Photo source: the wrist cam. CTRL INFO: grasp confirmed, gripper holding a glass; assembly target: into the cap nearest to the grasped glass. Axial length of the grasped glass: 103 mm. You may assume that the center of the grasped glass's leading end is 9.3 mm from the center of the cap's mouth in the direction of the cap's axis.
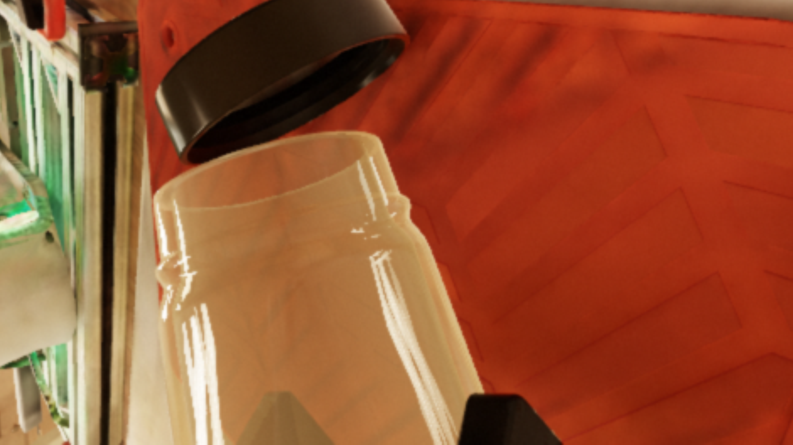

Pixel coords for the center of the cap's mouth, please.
(299, 106)
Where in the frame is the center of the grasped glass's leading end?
(271, 176)
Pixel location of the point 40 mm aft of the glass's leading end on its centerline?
(331, 419)
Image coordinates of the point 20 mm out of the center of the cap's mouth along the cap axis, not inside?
(350, 198)
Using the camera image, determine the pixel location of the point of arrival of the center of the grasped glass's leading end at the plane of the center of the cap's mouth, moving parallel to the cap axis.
(250, 135)
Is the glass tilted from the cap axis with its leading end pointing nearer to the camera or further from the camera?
further
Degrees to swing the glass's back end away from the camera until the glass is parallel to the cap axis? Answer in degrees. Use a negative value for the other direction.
+10
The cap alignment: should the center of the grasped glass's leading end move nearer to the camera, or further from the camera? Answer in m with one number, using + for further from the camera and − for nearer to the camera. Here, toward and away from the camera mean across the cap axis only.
-0.0030
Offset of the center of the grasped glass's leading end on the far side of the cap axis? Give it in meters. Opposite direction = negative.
+0.0030
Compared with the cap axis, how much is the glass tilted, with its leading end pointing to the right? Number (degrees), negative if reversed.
+12
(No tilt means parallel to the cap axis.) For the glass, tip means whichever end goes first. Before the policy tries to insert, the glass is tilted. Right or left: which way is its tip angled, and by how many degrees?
Right, 12 degrees
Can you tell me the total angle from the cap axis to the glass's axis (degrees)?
15°
